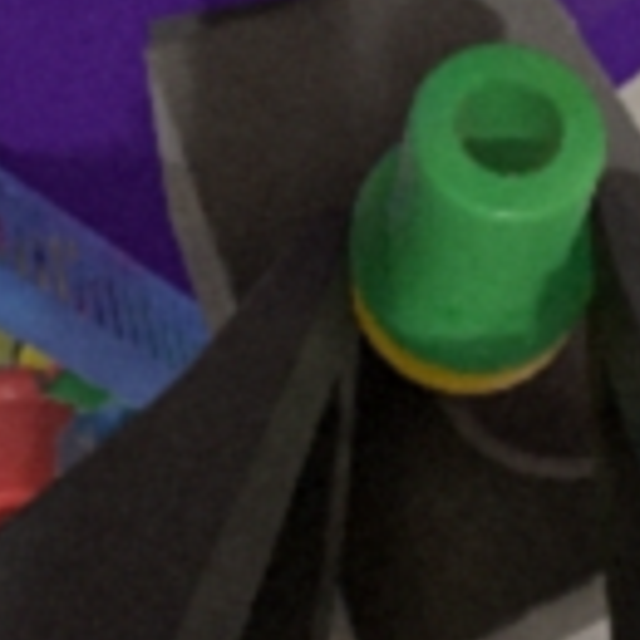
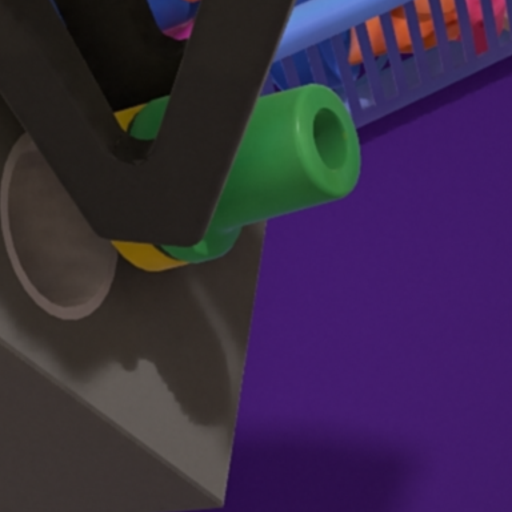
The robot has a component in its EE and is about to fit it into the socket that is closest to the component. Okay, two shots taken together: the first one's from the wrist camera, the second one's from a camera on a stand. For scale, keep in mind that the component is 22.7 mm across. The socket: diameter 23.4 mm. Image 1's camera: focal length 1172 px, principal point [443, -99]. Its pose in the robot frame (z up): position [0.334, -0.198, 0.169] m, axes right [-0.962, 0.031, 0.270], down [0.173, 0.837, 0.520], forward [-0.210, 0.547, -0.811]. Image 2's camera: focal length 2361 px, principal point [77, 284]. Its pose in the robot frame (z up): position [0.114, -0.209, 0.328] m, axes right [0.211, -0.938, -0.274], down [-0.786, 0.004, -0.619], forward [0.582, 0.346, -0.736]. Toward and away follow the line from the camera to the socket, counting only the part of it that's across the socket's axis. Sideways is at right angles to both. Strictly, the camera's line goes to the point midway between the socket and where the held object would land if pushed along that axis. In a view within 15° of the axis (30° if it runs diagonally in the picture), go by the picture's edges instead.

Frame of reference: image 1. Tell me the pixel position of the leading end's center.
[465, 274]

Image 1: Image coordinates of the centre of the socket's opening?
[551, 336]

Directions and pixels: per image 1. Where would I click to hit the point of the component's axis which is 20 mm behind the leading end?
[490, 187]

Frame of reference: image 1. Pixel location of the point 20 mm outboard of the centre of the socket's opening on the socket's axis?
[590, 248]

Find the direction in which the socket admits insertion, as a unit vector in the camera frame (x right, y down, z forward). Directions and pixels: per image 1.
[-0.10, 0.66, 0.74]

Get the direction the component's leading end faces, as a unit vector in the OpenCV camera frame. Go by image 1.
[-0.09, 0.61, 0.78]

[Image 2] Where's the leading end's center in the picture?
[137, 191]

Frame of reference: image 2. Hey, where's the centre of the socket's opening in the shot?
[60, 221]

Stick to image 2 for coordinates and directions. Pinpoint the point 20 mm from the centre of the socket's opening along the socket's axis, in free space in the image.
[184, 199]

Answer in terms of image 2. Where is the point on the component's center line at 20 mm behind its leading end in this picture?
[259, 158]

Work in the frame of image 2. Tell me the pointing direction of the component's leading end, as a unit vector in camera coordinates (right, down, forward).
[-0.78, 0.19, 0.59]

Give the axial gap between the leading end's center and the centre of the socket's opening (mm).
6.7 mm

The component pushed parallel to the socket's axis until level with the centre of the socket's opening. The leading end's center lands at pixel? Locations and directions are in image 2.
[98, 199]

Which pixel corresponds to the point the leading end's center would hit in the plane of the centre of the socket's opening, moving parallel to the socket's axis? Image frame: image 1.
[457, 302]

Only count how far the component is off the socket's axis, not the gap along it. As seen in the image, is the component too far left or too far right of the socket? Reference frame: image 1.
Too far left

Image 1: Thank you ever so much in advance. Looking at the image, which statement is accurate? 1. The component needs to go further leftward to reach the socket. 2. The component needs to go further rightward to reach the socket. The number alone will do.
2

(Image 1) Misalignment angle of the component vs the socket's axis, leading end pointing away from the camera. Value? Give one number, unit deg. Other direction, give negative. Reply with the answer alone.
4

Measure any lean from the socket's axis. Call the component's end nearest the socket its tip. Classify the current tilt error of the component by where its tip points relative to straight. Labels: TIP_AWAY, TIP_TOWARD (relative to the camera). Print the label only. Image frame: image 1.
TIP_AWAY
